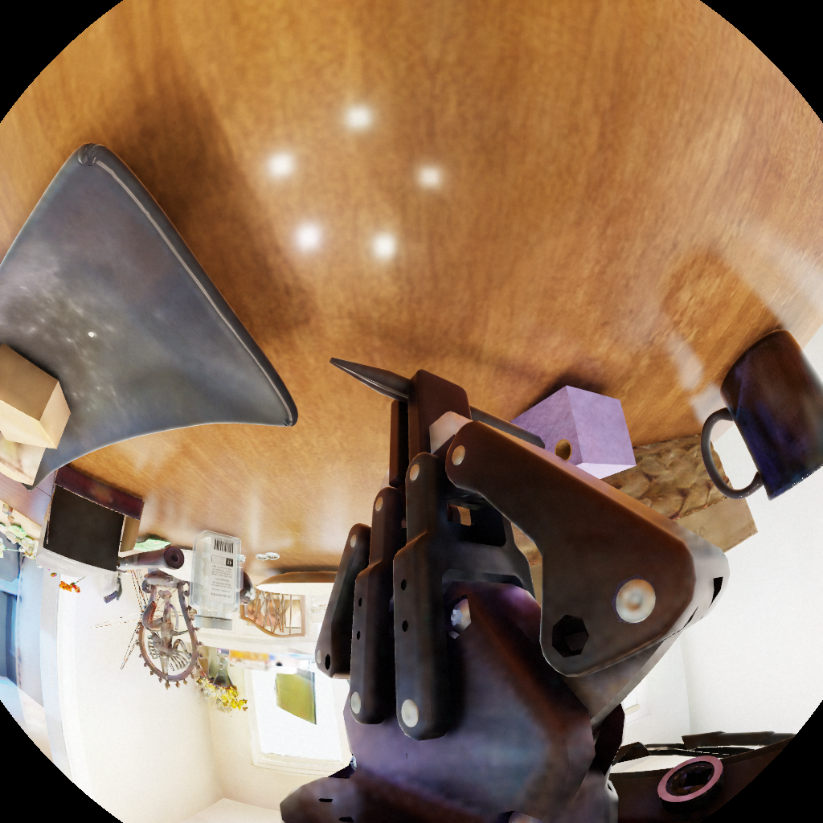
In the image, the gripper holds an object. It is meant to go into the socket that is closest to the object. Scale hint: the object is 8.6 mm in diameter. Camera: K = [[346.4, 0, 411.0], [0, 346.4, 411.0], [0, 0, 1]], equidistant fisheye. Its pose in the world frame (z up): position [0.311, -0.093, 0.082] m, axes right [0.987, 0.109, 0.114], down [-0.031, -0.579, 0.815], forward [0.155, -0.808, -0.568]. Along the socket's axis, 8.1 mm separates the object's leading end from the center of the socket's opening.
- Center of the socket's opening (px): (563, 451)
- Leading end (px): (541, 446)
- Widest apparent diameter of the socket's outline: 21 px
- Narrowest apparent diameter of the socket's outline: 15 px
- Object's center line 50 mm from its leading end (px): (456, 411)
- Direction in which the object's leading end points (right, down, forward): [0.86, 0.33, 0.40]
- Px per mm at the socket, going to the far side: 1.5
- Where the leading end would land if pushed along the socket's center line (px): (553, 448)
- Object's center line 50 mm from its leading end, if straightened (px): (447, 437)
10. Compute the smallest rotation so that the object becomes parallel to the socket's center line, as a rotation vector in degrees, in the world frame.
[2, 8, 9]
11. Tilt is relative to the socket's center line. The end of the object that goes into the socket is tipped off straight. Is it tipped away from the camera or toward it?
away
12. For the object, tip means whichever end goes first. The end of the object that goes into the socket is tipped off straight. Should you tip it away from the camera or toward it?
toward
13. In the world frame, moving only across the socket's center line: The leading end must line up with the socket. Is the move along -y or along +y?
+y
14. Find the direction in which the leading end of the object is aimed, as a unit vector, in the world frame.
[0.90, -0.42, 0.14]
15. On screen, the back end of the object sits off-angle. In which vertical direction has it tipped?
Up
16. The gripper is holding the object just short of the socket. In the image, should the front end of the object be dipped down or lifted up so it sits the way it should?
up
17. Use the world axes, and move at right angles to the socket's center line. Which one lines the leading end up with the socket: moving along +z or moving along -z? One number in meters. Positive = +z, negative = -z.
0.0047
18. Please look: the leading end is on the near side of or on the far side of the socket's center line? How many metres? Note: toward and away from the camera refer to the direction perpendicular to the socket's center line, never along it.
Far side, 0.0069 m
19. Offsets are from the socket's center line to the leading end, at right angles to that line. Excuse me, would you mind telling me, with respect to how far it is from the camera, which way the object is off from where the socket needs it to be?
Too far from the camera
